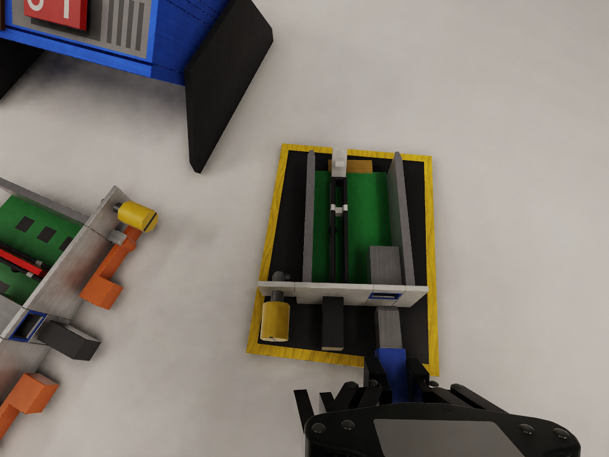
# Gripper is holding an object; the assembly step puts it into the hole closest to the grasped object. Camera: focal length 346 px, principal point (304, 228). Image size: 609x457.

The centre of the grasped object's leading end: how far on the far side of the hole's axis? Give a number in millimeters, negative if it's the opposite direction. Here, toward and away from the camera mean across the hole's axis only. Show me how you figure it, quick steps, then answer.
Leading end at (386, 307), hole at (384, 296)
Gap along the axis ≈ 5.1 mm
Pushed straight in, it lands at (385, 298)
Its miss has a component of 1.9 px to the far side
Scale that way ≈ 0.44 px/mm
Offset = 1.9 / 0.44 = 4.3 mm
=> +4.3
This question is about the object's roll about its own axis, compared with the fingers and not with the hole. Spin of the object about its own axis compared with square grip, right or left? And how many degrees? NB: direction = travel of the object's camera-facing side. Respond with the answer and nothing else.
right, 1 degree
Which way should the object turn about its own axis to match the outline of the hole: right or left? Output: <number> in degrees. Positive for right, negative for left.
-1
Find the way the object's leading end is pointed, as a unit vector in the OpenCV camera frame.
[0.03, -0.90, 0.44]
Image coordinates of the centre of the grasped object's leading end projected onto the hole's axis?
(385, 305)
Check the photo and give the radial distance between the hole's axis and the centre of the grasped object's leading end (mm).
4.2 mm
